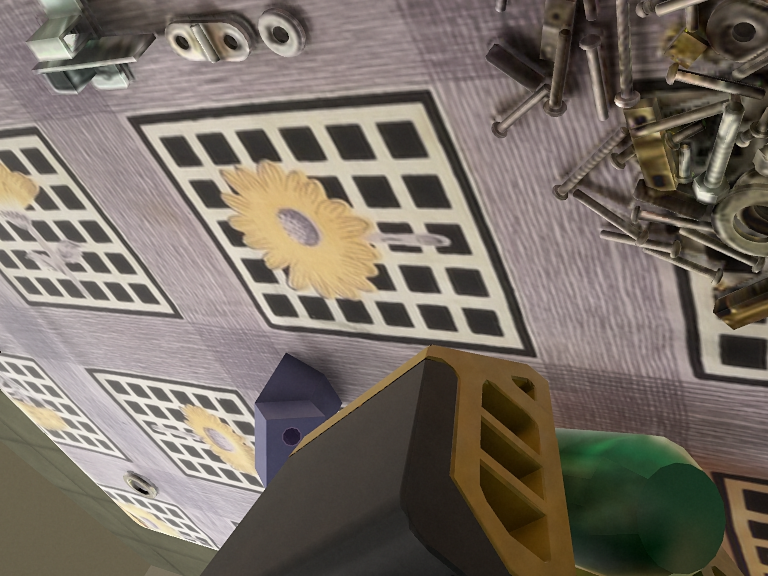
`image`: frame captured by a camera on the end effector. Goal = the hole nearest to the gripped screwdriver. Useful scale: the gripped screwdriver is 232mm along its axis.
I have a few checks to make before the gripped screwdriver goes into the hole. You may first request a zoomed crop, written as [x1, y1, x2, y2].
[250, 370, 350, 470]
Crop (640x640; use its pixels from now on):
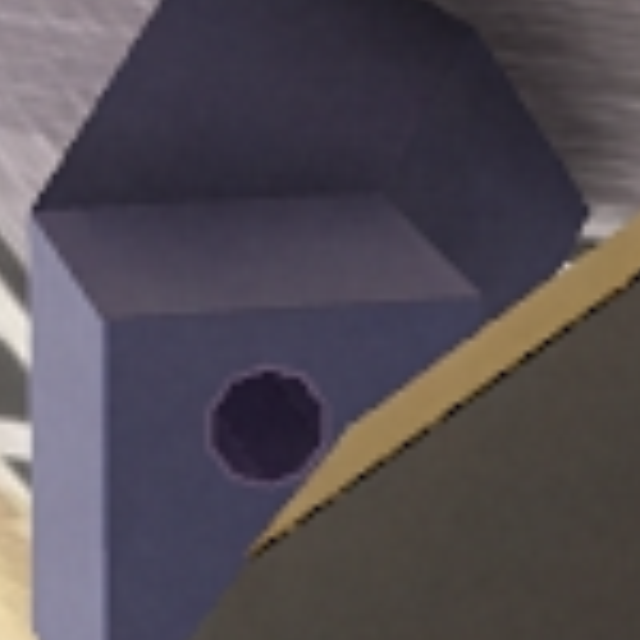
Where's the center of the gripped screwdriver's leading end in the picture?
x=358, y=442
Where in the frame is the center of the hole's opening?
x=267, y=426
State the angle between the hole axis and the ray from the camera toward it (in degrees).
18°
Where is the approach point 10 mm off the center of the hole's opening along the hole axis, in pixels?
x=295, y=464
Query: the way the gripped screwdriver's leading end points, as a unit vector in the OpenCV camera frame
[-0.33, 0.13, 0.94]
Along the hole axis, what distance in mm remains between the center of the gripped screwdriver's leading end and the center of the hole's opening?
16.7 mm
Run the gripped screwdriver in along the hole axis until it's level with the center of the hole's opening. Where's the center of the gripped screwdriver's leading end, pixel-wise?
x=308, y=379
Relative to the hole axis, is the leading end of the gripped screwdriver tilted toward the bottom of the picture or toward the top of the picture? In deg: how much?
Can't tell exactly from this view: probably between 14° up and 36° down. A closer look or another angle would help.
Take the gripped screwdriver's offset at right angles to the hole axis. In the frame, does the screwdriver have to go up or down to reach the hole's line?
It has to go down in the frame.
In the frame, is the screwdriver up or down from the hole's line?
It's up from the line in the frame.
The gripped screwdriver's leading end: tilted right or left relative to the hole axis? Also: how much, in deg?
Unclear from this view: probably between 23° left and 27° right. I'd look again from closer, or from another side.
